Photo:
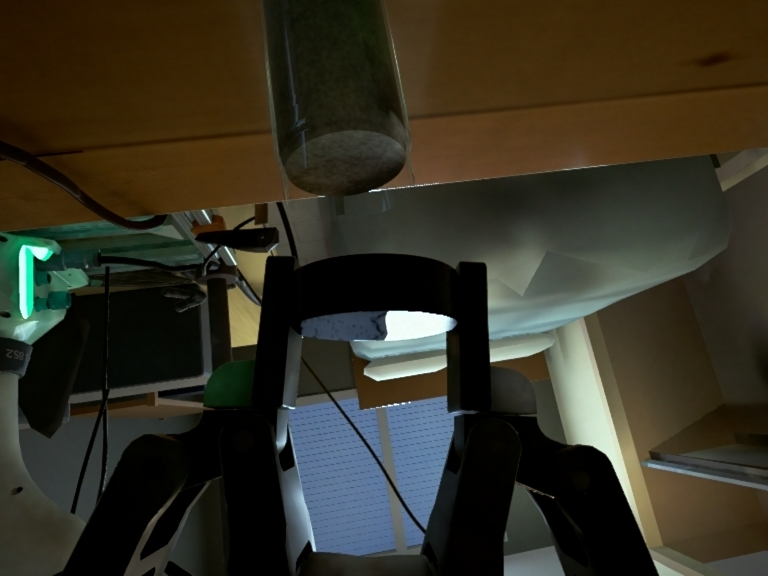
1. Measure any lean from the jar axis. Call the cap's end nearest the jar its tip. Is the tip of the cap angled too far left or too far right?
Too far right
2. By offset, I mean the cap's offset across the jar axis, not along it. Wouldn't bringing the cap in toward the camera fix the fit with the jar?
No
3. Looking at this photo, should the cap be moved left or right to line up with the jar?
It should be moved left.
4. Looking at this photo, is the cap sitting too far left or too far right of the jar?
It's sitting too far right.
